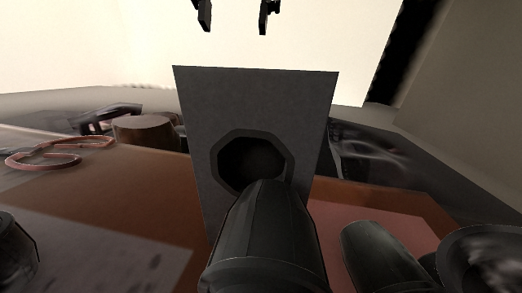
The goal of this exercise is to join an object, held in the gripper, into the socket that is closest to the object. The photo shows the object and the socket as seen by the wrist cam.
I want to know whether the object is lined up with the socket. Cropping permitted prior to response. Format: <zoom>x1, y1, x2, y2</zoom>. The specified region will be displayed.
<zoom>160, 23, 430, 293</zoom>
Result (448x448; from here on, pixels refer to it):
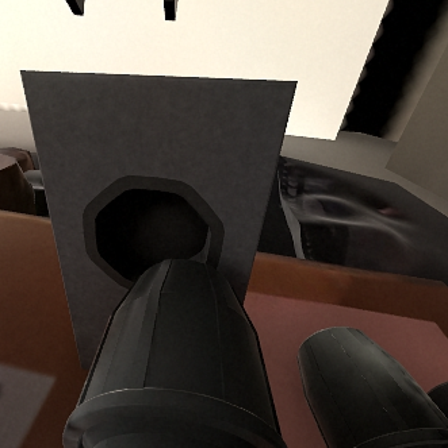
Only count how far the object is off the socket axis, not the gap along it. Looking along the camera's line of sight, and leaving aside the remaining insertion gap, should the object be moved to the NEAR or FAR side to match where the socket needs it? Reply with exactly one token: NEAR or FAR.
NEAR
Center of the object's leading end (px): [183, 293]
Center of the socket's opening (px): [151, 242]
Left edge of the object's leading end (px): [137, 285]
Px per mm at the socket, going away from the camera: 2.3
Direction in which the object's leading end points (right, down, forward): [0.11, -0.46, 0.88]
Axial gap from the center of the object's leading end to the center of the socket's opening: 5.6 mm
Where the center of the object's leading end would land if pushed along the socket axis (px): [184, 282]
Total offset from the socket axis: 21.7 mm
